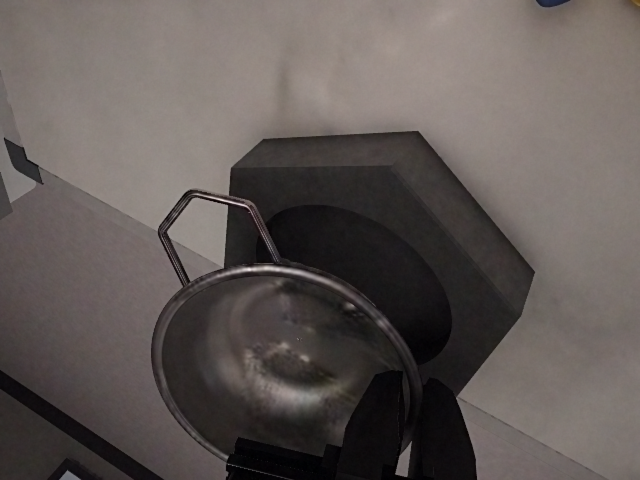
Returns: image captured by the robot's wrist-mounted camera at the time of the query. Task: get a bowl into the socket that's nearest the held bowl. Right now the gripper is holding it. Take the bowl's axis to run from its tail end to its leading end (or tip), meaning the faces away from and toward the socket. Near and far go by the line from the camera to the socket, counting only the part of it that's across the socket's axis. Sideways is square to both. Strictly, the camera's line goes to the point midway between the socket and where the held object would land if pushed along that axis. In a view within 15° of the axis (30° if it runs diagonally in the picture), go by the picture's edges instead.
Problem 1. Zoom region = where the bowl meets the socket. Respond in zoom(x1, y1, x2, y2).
zoom(180, 130, 530, 480)
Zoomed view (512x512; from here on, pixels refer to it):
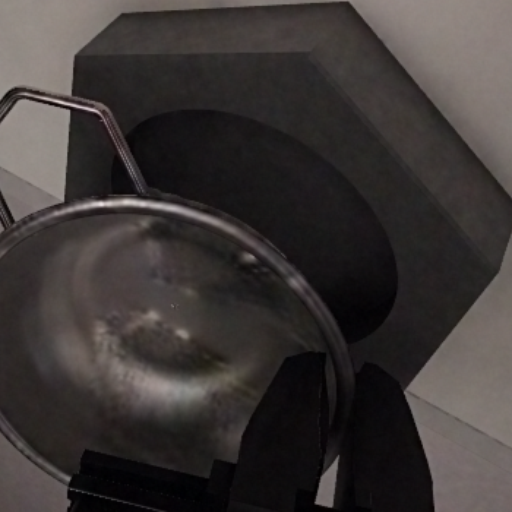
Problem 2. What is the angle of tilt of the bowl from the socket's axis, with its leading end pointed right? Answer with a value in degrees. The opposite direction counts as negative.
-8
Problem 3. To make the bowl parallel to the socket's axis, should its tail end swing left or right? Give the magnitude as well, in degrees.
8° left
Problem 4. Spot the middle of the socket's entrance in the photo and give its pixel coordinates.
[243, 239]
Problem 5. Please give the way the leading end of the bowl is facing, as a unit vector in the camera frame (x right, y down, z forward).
[0.20, -0.44, 0.88]
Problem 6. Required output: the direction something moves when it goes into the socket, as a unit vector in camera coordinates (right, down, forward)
[0.47, -0.60, 0.65]
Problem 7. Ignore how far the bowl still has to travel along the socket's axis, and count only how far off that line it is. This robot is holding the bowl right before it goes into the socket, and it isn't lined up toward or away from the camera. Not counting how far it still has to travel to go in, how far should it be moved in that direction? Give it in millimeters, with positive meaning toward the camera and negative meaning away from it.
+13.1 mm
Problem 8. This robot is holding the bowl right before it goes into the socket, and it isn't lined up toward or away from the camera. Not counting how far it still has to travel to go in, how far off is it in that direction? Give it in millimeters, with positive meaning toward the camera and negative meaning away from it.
-13.1 mm
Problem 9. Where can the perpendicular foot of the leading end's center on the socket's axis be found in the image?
[207, 295]
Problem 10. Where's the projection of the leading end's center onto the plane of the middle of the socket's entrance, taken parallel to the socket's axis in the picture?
[212, 252]
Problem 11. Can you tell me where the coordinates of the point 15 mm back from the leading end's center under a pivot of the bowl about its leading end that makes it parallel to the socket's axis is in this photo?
[147, 346]
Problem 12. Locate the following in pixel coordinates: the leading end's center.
[175, 305]
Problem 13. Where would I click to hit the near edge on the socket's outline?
[308, 146]
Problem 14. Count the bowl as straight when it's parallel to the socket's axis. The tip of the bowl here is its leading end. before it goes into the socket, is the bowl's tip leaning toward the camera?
no
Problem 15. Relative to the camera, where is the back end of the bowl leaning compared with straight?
Toward the camera
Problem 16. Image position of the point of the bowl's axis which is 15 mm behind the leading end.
[162, 340]
